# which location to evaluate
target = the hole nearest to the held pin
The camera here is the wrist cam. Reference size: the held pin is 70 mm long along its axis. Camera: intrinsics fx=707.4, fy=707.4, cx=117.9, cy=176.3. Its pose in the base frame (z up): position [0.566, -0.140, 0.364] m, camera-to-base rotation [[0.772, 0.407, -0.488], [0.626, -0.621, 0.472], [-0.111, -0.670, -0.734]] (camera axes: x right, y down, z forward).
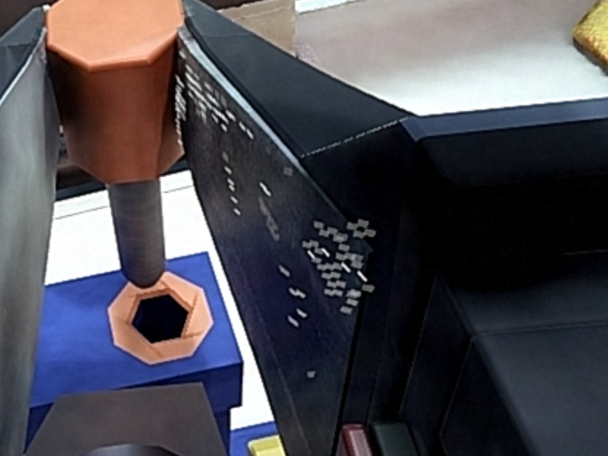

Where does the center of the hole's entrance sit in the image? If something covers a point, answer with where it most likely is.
(159, 315)
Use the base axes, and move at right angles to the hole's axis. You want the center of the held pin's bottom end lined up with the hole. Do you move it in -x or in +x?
+x
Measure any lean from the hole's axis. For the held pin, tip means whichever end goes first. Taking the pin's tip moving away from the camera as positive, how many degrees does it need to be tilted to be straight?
-3°
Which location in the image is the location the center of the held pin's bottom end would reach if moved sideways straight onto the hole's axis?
(156, 292)
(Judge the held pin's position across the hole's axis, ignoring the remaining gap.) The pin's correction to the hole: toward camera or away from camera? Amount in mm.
Toward camera, 4.5 mm.
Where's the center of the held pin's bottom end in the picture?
(144, 276)
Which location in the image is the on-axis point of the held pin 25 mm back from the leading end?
(136, 207)
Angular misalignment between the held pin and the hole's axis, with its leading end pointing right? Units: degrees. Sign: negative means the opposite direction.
-1
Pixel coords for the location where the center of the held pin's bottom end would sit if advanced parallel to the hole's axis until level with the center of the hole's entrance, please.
(148, 300)
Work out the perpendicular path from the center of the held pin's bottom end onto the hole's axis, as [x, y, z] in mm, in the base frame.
[4.6, -1.8, 0.0]
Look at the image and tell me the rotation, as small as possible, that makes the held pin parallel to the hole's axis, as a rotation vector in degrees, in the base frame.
[-2, -3, 0]
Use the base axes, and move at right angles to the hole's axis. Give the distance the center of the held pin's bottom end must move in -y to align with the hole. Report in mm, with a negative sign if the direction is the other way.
1.8
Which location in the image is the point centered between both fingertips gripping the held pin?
(118, 41)
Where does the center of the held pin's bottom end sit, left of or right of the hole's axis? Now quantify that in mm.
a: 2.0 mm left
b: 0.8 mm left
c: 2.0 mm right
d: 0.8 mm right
a
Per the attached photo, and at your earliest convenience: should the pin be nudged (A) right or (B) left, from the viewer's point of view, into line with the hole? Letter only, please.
A
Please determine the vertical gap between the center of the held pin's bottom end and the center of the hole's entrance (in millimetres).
9.5
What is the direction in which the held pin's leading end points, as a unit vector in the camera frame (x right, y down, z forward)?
[0.09, 0.63, 0.77]
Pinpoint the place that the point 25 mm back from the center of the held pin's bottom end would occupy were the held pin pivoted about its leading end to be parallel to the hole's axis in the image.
(133, 202)
